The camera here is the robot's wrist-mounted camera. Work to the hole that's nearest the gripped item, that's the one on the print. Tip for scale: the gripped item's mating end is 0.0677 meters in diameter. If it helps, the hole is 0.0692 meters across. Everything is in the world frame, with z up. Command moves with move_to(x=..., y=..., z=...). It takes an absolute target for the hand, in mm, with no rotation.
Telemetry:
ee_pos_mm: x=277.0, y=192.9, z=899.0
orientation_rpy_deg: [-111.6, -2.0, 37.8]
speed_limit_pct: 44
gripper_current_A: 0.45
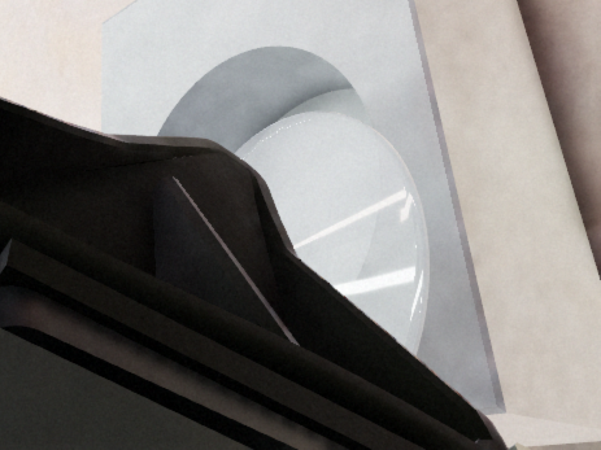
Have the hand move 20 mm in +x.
move_to(x=297.0, y=192.9, z=899.0)
